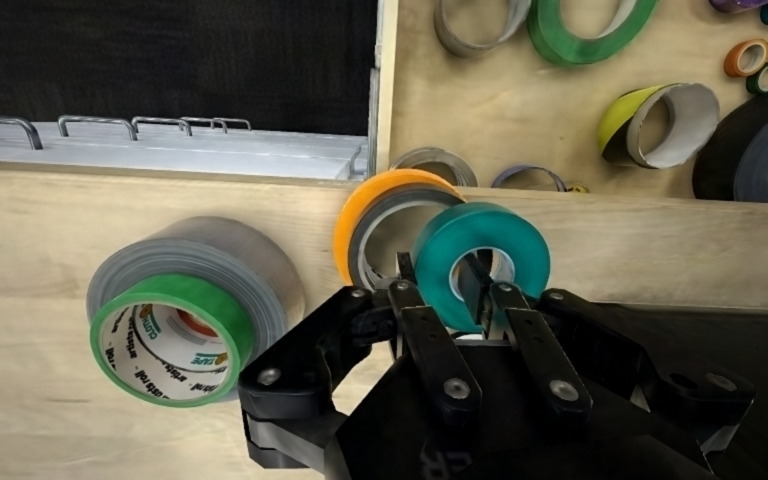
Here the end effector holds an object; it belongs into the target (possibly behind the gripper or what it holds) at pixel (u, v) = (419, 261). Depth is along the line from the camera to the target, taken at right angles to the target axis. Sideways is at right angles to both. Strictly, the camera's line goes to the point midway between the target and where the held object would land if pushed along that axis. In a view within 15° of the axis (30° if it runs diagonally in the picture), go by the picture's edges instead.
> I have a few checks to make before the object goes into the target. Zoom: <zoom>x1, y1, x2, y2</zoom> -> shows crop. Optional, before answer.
<zoom>310, 90, 620, 400</zoom>
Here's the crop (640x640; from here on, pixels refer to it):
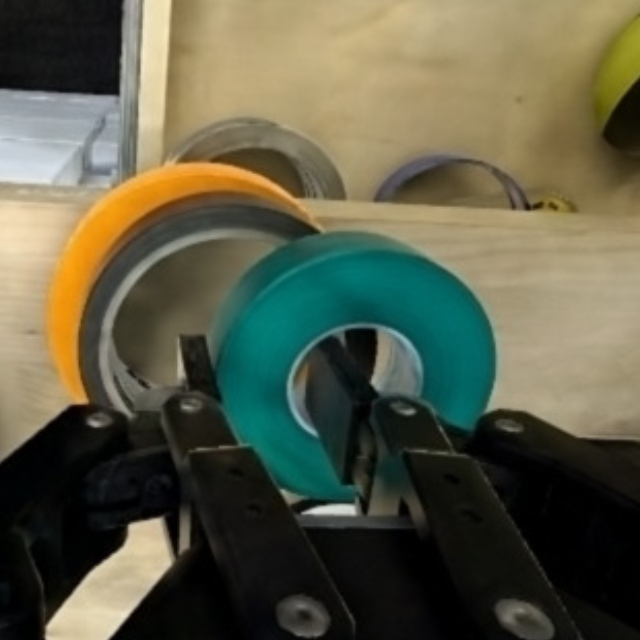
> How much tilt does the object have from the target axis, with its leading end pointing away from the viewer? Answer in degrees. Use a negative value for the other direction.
0
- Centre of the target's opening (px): x=226, y=354
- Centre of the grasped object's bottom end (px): x=333, y=353
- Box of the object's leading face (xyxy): [206, 229, 460, 460]
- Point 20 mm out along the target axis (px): x=234, y=384
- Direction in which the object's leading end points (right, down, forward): [-0.01, -0.36, 0.93]
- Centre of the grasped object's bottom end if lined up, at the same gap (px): x=232, y=377
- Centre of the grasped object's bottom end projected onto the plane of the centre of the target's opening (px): x=319, y=331
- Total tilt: 1°
